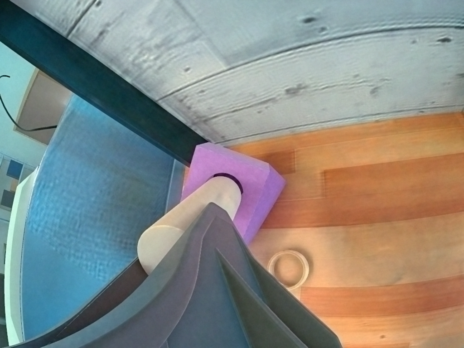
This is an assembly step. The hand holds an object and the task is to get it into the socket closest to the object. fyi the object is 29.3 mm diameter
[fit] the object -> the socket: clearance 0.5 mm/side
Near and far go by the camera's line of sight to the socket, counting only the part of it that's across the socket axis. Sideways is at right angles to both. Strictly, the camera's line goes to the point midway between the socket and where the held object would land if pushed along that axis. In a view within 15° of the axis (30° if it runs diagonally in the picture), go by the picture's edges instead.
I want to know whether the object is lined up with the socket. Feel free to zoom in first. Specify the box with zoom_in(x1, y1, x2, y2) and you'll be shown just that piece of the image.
zoom_in(170, 140, 270, 240)
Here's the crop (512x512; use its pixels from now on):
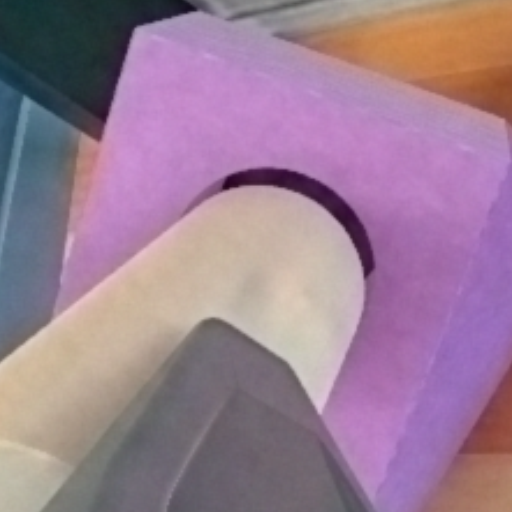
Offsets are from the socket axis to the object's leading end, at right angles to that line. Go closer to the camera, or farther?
Closer.
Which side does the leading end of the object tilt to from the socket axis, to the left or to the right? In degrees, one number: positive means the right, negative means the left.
+2
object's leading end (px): (263, 284)
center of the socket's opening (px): (270, 270)
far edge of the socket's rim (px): (220, 351)
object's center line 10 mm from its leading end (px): (248, 304)
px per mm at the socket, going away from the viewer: 6.5
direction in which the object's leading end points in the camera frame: [0.16, -0.18, 0.97]
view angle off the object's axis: 20 degrees
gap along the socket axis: 2 mm
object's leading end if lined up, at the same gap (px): (268, 274)
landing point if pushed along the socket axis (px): (266, 280)
